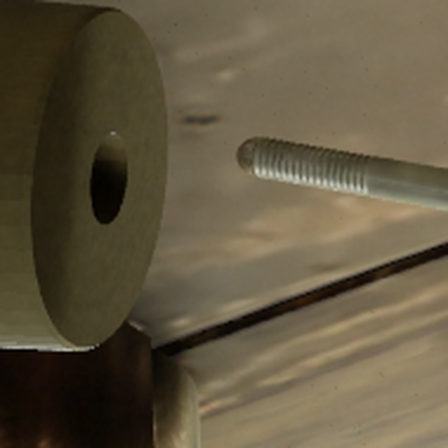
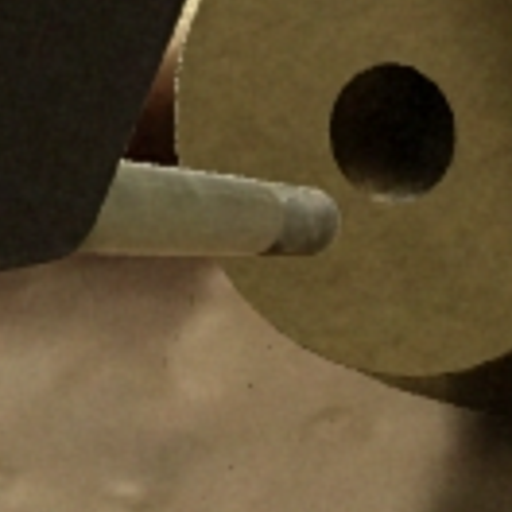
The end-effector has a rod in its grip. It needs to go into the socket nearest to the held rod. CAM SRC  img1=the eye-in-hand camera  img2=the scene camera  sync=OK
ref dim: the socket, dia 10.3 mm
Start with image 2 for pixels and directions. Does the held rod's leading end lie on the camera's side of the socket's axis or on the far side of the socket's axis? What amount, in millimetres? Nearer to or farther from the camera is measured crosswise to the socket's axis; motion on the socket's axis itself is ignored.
far side, 1.8 mm
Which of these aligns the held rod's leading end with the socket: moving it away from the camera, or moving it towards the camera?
towards
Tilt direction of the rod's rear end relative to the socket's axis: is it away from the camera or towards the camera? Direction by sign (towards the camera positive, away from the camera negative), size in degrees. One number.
+12
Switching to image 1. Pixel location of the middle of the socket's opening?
[109, 178]
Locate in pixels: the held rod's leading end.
[241, 153]
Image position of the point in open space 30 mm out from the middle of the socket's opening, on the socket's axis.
[388, 197]
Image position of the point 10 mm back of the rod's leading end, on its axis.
[324, 168]
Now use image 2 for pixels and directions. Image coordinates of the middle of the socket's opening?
[391, 134]
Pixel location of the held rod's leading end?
[316, 222]
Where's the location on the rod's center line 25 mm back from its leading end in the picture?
[199, 213]
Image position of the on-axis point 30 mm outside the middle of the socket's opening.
[204, 195]
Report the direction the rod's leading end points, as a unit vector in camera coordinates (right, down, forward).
[0.28, -0.18, 0.94]
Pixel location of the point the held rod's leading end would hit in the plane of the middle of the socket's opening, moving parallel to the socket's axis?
[388, 194]
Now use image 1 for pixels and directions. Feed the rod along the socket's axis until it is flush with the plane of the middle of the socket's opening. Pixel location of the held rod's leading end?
[120, 144]
